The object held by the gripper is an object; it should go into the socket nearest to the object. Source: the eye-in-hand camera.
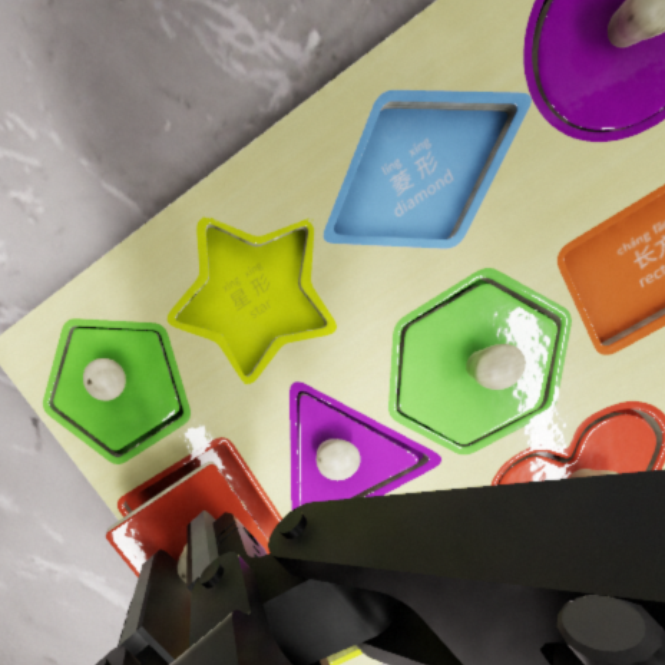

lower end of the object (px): [193, 541]
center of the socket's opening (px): [204, 522]
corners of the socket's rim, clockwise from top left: [120, 503], [223, 440], [290, 540], [188, 594]
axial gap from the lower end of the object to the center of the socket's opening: 11 mm
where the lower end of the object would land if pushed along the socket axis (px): [196, 524]
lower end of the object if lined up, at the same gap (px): [203, 539]

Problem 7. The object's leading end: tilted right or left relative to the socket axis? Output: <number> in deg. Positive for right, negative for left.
-9

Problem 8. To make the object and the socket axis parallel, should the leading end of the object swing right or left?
right

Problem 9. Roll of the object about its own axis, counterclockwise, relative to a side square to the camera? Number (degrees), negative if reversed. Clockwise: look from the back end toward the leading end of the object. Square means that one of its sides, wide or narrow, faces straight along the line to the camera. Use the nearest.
25

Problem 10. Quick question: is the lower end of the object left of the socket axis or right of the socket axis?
left

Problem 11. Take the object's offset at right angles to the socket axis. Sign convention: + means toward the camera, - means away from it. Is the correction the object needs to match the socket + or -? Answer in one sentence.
The correction is +.

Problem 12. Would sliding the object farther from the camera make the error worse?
Yes
